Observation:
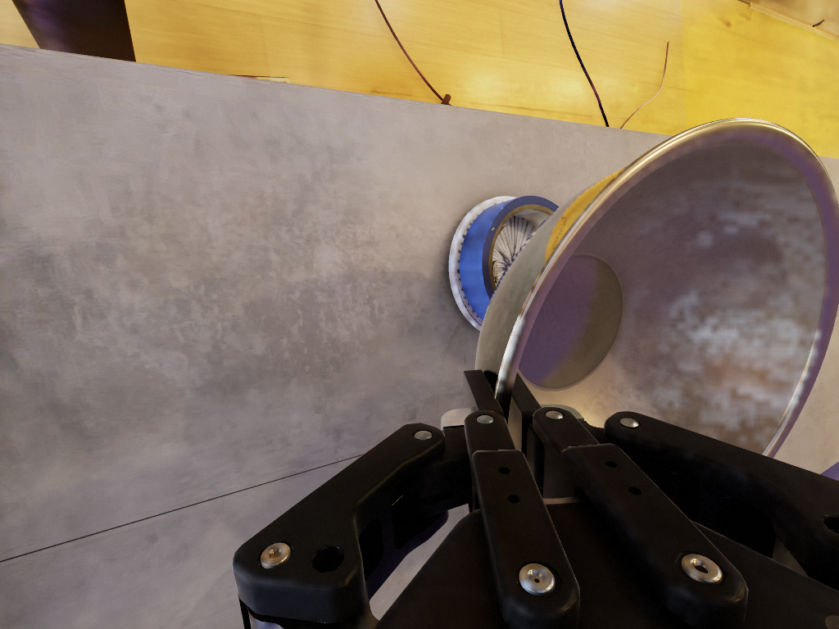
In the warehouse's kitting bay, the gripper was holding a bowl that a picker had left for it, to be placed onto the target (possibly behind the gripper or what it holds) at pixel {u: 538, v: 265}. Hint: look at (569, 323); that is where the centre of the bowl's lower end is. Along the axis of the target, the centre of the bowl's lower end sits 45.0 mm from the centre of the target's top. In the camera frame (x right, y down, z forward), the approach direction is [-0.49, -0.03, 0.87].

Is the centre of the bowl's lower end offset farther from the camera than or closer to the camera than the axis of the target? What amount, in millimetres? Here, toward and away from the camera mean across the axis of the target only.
closer, 20 mm

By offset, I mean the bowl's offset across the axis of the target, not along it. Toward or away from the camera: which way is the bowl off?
Toward the camera

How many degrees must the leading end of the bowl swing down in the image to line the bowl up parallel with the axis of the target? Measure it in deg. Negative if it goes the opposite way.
14

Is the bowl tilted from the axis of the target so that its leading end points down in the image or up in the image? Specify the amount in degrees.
up, 14°

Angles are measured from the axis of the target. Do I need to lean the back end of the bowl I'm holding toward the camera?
No.

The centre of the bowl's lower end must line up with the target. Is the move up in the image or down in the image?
up

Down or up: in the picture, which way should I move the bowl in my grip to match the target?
up
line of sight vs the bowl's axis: 46°
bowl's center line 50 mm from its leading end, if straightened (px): (653, 329)
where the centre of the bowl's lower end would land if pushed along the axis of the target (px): (515, 320)
